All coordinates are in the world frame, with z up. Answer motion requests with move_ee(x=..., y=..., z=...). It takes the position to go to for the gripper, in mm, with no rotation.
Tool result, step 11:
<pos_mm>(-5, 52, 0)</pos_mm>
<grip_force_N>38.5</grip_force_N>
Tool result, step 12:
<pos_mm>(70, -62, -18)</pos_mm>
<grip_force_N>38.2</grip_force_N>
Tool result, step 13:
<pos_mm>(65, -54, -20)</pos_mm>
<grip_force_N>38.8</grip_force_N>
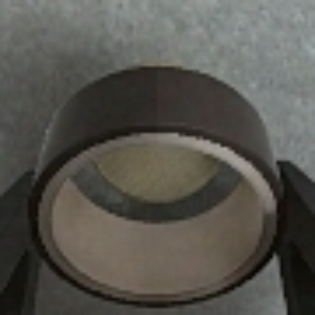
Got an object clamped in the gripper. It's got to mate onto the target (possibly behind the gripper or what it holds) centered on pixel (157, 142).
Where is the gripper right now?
(65, -54, -20)
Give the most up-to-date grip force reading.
38.8 N
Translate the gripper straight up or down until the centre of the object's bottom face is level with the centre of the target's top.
move_ee(x=65, y=-54, z=-28)
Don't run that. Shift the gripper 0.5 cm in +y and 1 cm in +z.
move_ee(x=65, y=-49, z=-10)
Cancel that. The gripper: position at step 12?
(70, -62, -18)
